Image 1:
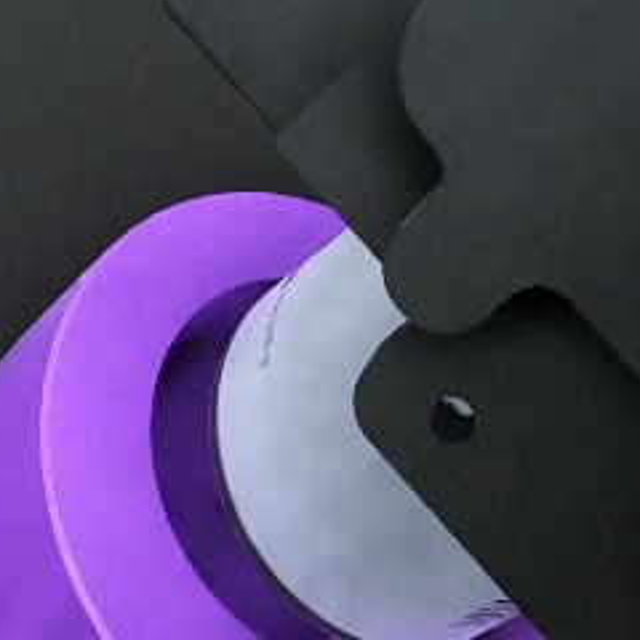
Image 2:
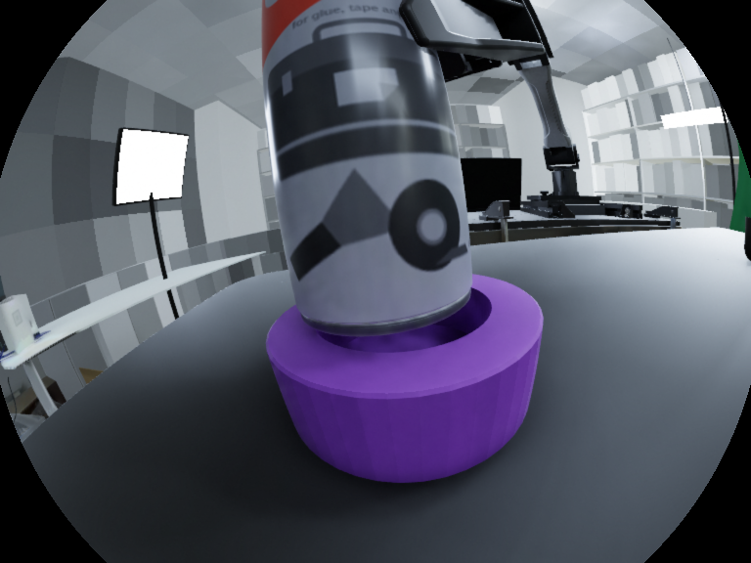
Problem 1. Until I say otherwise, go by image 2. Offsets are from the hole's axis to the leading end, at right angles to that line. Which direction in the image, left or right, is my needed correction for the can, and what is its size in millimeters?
Right, 4.7 mm
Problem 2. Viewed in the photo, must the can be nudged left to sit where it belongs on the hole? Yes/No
No
